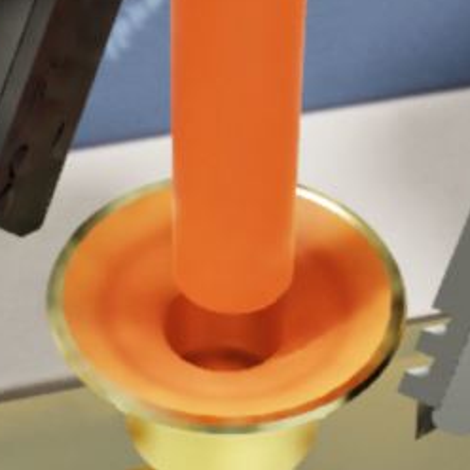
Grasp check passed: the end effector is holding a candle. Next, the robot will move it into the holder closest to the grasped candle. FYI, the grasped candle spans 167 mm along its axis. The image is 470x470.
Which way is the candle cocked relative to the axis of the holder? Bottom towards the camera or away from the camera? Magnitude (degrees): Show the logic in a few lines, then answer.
If it were straight, the candle would be seen about 45° from end-on
It's seen about 50° from end-on
Its upper end leans 50 - 45 = 5° away from the camera, so its bottom points towards the camera
Final answer: 5° towards

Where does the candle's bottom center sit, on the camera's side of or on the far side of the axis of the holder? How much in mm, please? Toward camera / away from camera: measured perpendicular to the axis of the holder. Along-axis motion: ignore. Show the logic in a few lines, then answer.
Bottom at (232, 278), holder at (226, 290)
Gap along the axis ≈ 1.4 mm
Pushed straight in, it lands at (232, 288)
Its miss has a component of 1.5 px away from the camera
Scale that way ≈ 7.33 px/mm
Offset = 1.5 / 7.33 = 0.2 mm
Final answer: 0.2 mm to the far side
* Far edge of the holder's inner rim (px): (229, 183)
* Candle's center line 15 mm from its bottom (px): (235, 151)
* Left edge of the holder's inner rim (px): (68, 285)
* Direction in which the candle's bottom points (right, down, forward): [0.03, 0.73, 0.68]
